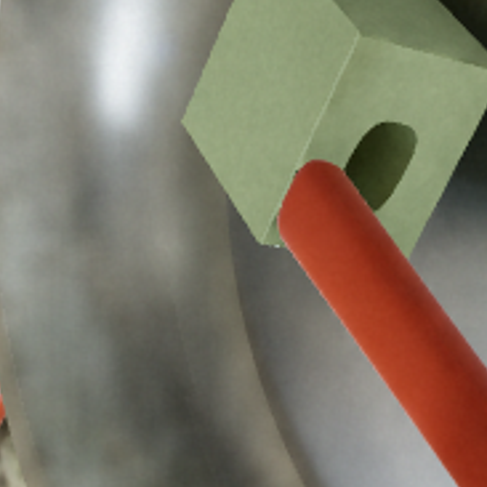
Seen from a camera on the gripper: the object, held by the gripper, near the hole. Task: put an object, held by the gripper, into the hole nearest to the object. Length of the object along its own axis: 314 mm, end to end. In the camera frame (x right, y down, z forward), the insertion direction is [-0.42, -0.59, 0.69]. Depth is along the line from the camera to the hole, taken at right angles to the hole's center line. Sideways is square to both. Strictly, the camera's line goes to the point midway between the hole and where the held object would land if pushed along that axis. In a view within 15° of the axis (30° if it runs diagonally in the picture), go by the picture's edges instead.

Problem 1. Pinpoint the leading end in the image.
(299, 187)

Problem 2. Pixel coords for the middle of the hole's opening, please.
(375, 169)

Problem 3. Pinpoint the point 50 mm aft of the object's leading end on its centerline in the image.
(420, 354)

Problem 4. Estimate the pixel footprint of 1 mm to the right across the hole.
5.2

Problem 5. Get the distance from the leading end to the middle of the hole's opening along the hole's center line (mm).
14.4 mm

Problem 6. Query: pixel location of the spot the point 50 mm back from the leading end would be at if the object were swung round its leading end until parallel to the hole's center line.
(420, 360)

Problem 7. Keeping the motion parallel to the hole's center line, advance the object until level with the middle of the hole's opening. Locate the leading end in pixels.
(270, 145)

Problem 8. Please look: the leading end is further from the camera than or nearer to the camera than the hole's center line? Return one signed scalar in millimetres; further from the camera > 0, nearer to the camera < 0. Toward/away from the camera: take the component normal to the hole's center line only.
-19.7

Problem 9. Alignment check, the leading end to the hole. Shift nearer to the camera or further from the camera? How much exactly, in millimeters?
Further, 19.7 mm

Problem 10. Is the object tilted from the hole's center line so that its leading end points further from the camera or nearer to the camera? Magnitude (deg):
Further, 1.2 degrees

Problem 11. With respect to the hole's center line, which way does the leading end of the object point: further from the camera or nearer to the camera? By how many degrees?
Further, 1.2 degrees

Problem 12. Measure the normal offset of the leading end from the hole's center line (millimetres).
23.8 mm
